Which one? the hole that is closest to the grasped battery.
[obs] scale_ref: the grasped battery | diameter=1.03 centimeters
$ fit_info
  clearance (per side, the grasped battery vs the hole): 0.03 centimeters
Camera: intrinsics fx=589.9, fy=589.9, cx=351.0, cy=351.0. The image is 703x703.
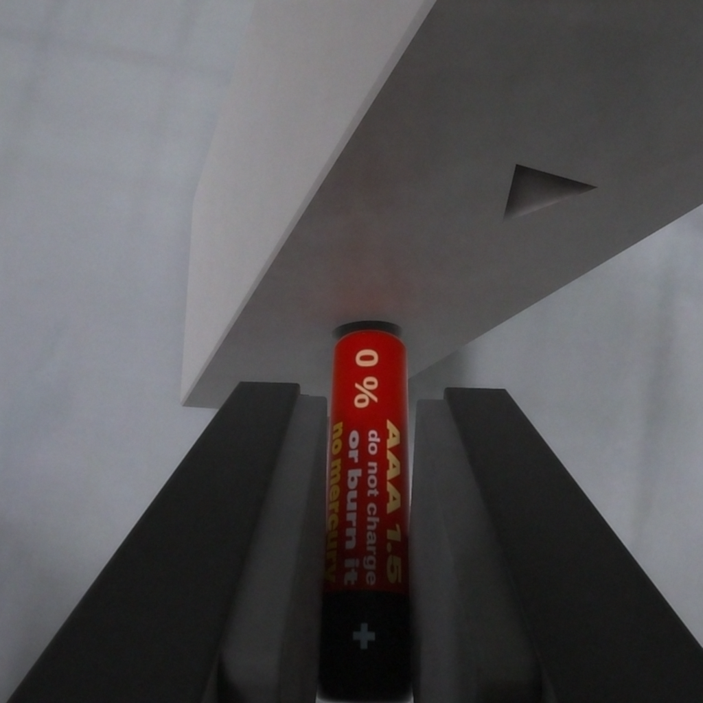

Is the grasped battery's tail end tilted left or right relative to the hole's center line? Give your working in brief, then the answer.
Leading end at [370, 346]
30 mm back along its center line: [366, 566]
If it were straight, that would be at [381, 572]
The difference has a component of 14.6 px left
At about 8.38 px/mm, that's 14.6 / 8.38 = 1.7 mm
Its tail end leans asin(1.7 / 30) = 3° that way, so its leading end points right
Final answer: Left
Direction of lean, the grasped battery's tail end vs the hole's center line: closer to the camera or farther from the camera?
Closer
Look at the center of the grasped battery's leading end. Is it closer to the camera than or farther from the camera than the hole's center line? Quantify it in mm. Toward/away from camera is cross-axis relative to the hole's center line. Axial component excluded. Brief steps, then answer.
Leading end at [370, 346], hole at [367, 334]
Gap along the axis ≈ 2.9 mm
Pushed straight in, it lands at [369, 327]
Its miss has a component of 7.5 px closer to the camera
Scale that way ≈ 2.56 px/mm
Offset = 7.5 / 2.56 = 2.9 mm
Final answer: Closer, 2.9 mm
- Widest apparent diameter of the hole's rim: 73 px
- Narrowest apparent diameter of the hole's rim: 27 px
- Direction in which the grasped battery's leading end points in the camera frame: [0.03, -0.85, 0.53]
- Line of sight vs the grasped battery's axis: 57°
